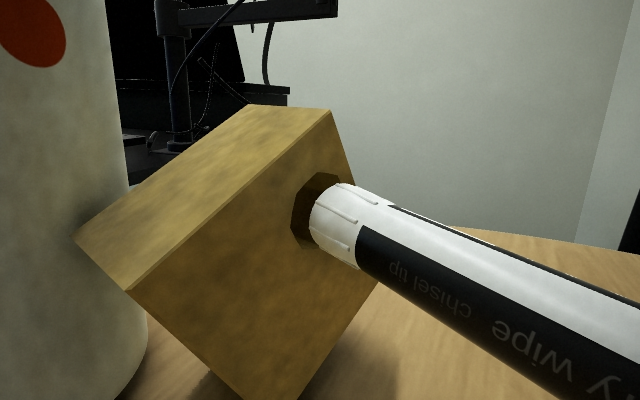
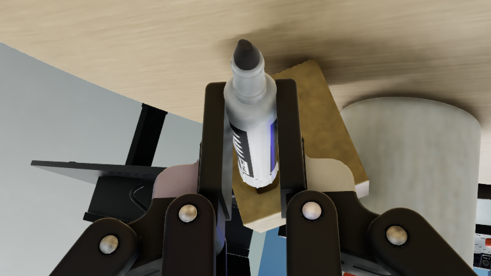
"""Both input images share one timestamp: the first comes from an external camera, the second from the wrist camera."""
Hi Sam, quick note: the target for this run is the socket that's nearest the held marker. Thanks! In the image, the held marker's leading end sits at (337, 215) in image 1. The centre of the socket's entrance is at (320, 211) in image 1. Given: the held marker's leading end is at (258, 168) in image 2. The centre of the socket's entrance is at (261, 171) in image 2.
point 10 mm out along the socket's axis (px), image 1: (347, 220)
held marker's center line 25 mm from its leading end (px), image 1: (405, 251)
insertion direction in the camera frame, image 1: [-0.74, -0.21, 0.64]
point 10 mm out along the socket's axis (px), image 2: (256, 166)
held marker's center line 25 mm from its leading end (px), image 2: (257, 155)
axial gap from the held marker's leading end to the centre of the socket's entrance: 6.6 mm
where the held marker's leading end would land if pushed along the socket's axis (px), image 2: (261, 172)
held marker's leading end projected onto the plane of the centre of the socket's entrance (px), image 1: (319, 210)
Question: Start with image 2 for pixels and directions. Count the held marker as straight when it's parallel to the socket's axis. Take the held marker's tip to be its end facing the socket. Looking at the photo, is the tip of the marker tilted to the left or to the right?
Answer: To the left.
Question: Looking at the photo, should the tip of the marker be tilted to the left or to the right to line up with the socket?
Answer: To the right.
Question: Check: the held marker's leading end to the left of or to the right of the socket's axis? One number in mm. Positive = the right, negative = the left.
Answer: +0.2
